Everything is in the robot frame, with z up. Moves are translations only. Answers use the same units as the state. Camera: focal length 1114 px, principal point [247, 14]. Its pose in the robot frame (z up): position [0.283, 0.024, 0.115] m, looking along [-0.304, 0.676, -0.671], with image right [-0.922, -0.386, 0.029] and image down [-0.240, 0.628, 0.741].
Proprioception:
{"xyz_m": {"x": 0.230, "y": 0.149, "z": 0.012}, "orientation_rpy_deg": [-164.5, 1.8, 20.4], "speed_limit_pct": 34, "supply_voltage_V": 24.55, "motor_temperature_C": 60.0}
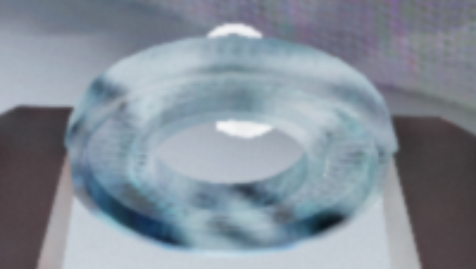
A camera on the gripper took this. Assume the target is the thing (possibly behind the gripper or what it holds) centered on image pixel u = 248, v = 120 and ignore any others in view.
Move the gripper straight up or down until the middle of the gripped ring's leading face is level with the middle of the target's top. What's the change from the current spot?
{"x": 0.000, "y": 0.000, "z": -0.005}
